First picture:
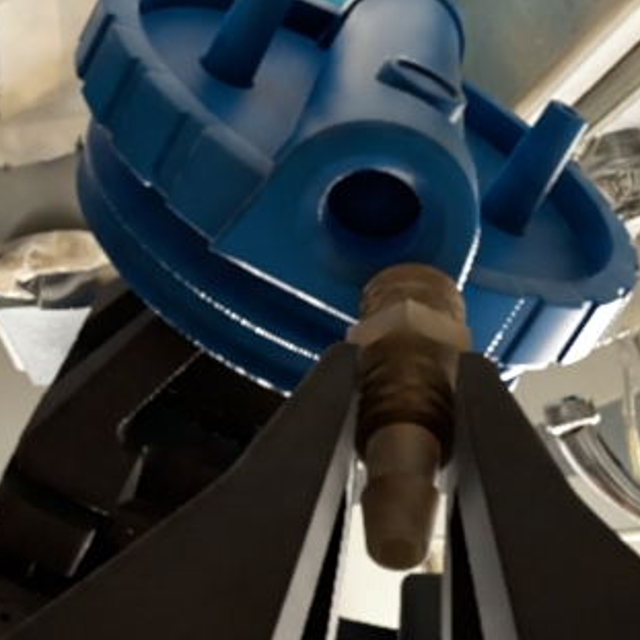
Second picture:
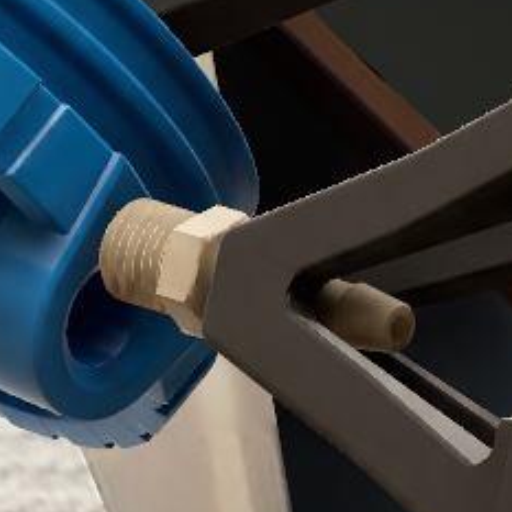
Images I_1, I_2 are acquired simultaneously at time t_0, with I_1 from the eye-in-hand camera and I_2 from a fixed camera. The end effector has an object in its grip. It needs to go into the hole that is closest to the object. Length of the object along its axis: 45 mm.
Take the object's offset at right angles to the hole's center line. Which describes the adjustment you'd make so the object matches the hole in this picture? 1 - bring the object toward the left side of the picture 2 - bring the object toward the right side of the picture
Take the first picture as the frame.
1
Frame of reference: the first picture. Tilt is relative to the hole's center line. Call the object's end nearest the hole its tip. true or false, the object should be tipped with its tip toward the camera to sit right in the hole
false
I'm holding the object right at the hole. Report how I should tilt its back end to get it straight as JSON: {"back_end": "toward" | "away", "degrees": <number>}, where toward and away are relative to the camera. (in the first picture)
{"back_end": "toward", "degrees": 4}
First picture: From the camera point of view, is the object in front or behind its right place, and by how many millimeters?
Behind, 9.3 mm
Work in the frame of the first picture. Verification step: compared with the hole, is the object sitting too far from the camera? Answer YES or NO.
YES
